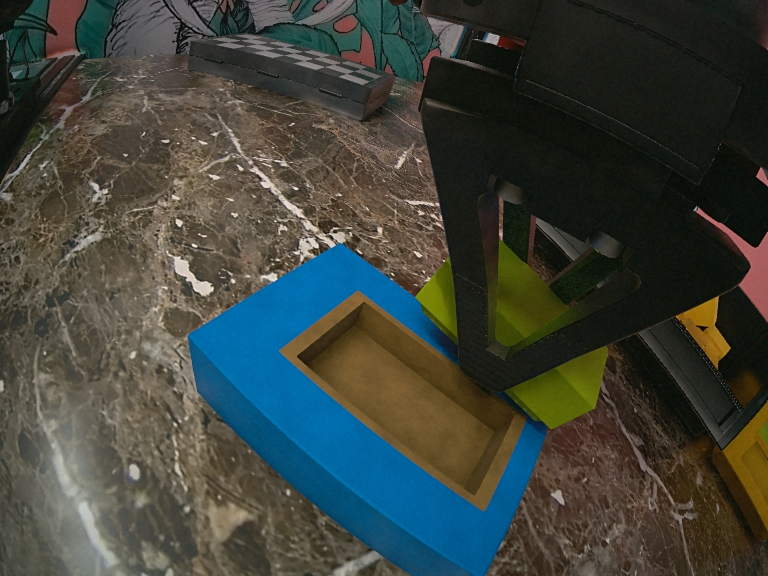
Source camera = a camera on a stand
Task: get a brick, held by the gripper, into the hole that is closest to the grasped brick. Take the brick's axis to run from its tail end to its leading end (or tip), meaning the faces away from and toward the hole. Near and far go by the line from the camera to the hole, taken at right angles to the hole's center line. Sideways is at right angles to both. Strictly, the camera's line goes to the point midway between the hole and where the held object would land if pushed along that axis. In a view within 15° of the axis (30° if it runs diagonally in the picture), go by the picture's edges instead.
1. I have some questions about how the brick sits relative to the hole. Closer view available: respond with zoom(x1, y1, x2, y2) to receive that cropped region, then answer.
zoom(130, 106, 600, 576)
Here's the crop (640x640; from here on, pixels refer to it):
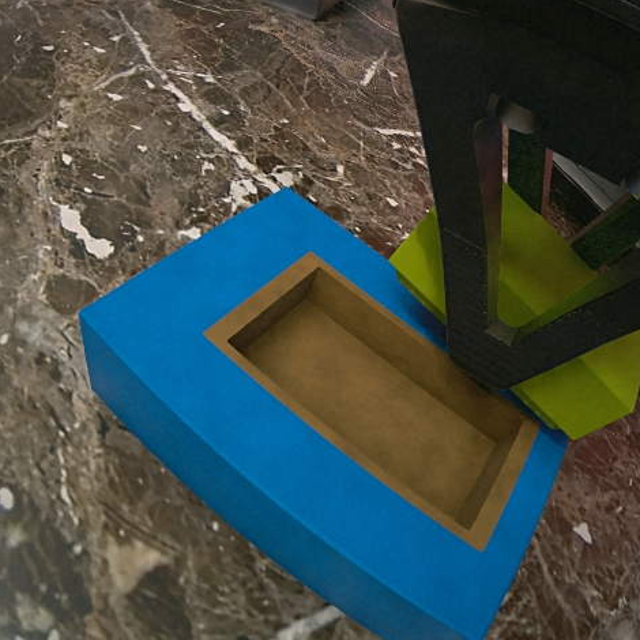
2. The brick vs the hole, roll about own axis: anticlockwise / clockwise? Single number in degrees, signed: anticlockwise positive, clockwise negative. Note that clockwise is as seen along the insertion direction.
-1
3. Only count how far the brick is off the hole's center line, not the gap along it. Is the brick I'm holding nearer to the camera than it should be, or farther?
It's farther than it should be.
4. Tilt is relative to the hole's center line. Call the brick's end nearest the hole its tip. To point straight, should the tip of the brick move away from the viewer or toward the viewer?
toward
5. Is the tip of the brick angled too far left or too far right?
Too far left
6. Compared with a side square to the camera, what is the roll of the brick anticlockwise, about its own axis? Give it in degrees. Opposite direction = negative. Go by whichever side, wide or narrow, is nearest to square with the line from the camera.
13
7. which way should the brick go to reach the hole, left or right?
left
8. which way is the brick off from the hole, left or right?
right
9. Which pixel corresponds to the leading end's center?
(496, 327)
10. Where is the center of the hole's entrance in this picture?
(386, 387)
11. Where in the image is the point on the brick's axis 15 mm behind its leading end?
(534, 297)
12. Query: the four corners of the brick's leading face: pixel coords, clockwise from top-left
(390, 274), (438, 228), (582, 369), (556, 435)
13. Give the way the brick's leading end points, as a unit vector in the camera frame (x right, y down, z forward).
[-0.41, 0.57, 0.71]
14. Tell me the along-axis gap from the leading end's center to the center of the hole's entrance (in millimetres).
10.4
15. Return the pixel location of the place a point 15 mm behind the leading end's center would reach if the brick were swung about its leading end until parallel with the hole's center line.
(527, 290)
